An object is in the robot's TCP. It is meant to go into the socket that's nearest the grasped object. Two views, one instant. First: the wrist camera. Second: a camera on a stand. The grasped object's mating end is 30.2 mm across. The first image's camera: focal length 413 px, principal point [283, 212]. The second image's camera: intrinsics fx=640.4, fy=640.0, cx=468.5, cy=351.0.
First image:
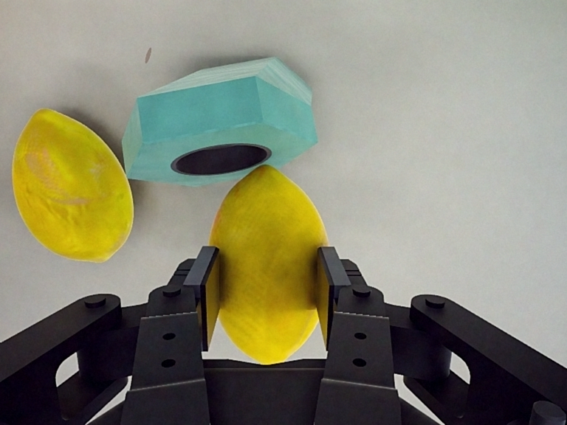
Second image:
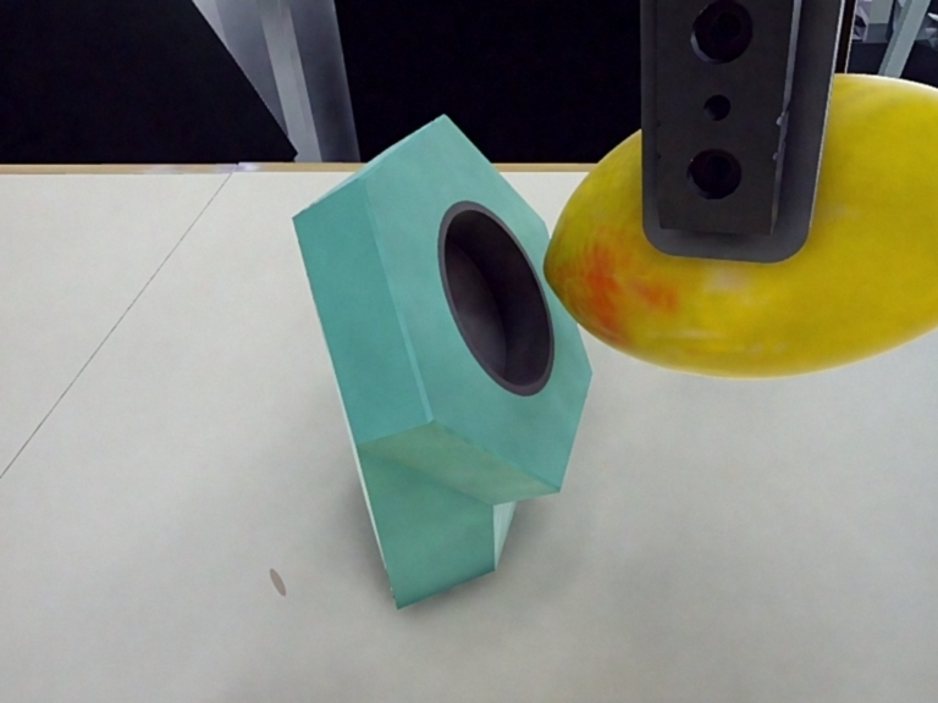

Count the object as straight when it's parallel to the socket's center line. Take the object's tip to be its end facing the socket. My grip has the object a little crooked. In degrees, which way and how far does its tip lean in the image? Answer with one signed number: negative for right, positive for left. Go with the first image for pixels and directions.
-8°
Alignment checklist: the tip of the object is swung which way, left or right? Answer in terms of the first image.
right
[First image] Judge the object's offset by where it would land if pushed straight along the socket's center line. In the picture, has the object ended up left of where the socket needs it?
No
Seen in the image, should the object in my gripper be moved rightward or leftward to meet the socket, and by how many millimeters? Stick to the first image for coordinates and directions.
Leftward, 16.4 mm
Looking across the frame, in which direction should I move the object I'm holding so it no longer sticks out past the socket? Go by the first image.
To the left.
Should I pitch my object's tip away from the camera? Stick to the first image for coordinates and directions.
Yes.
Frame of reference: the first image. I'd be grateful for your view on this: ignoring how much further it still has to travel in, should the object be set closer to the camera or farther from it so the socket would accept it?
closer
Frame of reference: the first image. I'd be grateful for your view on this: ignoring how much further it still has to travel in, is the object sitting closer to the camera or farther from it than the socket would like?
farther
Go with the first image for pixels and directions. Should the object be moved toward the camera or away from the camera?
toward the camera
